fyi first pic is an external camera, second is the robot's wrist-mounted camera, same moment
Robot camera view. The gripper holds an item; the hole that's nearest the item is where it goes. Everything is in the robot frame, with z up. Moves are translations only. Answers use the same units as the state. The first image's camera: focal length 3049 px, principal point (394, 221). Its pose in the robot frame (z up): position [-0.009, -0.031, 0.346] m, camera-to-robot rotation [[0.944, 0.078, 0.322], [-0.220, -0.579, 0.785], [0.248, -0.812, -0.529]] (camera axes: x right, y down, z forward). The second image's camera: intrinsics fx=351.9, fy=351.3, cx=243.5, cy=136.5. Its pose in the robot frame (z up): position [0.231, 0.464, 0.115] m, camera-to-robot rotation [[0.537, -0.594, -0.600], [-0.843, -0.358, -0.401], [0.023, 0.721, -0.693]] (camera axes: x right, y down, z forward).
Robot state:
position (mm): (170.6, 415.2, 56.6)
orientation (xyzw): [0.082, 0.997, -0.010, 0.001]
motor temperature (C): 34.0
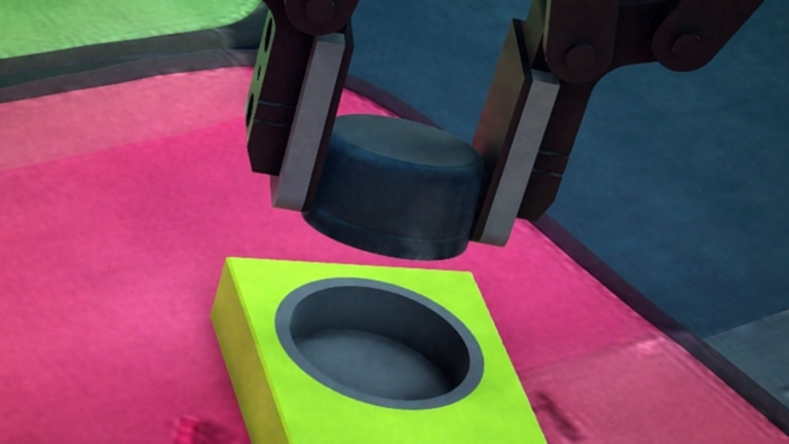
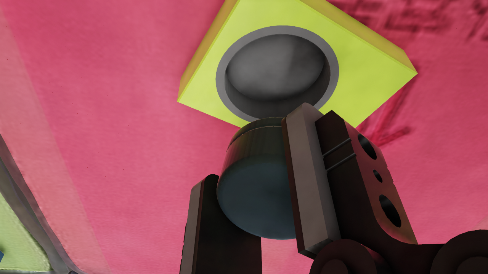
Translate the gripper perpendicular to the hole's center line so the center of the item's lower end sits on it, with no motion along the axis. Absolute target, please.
(178.0, 418.4, 56.6)

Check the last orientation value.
[0.082, 0.997, -0.010, 0.001]

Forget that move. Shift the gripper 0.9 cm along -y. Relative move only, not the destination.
(0.0, -9.0, 0.0)
